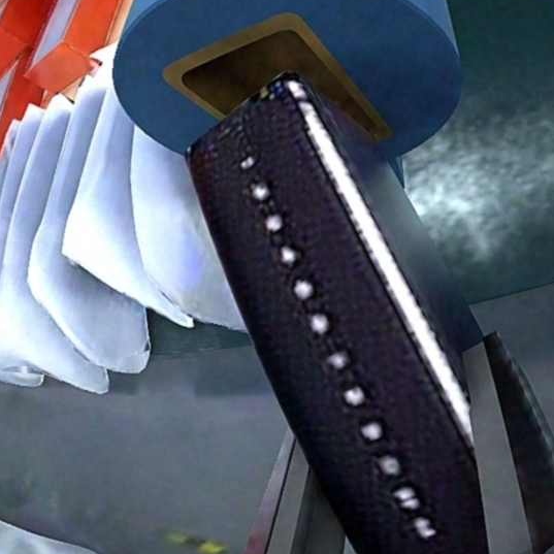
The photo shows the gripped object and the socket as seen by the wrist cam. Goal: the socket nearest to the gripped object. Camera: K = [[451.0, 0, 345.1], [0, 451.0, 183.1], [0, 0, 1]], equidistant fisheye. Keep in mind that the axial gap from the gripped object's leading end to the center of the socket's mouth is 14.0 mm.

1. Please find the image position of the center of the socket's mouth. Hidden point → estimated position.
(286, 106)
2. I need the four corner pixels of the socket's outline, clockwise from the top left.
(173, 77), (291, 26), (382, 132), (283, 158)
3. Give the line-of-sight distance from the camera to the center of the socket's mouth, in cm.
17.3 cm
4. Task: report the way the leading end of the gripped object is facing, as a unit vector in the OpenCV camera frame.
[-0.43, -0.82, 0.38]
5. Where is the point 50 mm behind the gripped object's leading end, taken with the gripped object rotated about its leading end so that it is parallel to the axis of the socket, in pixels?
(283, 275)
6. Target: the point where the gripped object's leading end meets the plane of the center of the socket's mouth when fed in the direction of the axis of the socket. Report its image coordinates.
(287, 110)
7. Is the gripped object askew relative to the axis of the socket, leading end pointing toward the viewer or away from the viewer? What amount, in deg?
away, 4.2°
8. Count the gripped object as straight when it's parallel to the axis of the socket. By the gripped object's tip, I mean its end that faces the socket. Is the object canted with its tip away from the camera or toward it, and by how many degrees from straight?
Tip away from the camera, 4.2°
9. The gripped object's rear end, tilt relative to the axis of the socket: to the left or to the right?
right
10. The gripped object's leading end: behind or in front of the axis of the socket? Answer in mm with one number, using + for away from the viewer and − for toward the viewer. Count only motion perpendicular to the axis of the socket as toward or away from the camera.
3.0
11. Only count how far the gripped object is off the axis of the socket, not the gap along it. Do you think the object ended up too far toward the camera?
No
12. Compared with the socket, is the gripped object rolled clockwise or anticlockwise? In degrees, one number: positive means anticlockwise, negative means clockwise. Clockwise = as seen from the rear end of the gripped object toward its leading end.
0.4
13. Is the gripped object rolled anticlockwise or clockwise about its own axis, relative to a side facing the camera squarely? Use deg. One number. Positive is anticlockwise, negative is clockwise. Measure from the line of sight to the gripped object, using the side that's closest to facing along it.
20.1
